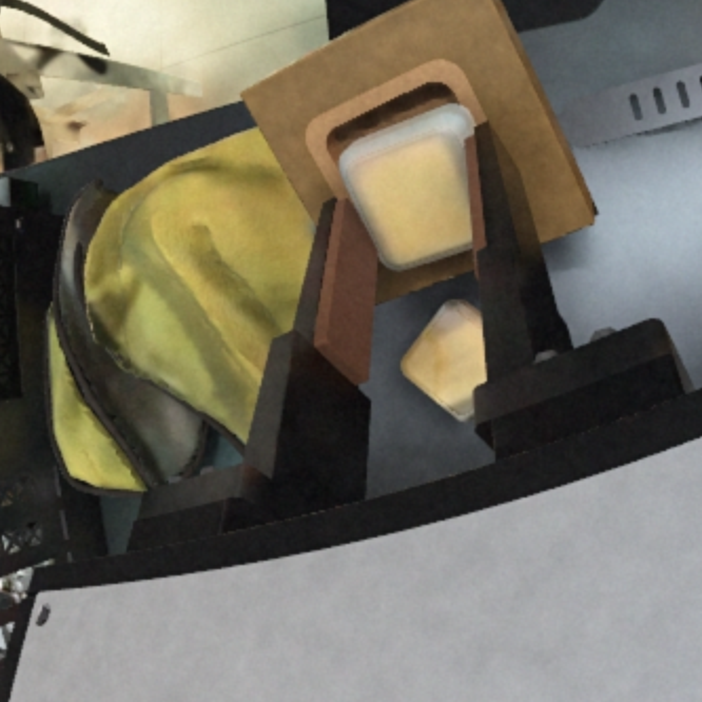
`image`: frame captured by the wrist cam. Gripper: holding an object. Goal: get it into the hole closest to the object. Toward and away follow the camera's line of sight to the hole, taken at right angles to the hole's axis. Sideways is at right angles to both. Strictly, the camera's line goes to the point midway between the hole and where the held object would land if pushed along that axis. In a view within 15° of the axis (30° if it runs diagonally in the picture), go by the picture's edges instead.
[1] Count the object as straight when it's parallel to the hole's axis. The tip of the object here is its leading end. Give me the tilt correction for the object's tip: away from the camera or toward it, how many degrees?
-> Toward the camera, 4°

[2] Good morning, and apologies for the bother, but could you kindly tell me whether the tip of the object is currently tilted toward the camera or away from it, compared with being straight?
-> Away

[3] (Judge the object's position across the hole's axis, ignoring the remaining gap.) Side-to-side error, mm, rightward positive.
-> 5.0 mm

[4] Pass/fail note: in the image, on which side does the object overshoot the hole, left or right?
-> Right

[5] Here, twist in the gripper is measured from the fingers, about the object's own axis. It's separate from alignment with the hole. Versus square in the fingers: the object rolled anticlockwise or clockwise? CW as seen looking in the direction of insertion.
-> Clockwise

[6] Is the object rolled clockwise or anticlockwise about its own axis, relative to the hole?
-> Clockwise

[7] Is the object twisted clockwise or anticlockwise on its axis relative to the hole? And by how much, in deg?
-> 4 degrees clockwise
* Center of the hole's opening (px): [413, 168]
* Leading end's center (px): [428, 182]
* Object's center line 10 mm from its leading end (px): [421, 195]
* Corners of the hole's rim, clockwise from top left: [318, 134], [444, 74], [509, 203], [385, 252]
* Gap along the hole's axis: 5.4 mm
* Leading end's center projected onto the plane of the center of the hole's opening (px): [431, 174]
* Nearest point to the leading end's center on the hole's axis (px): [409, 176]
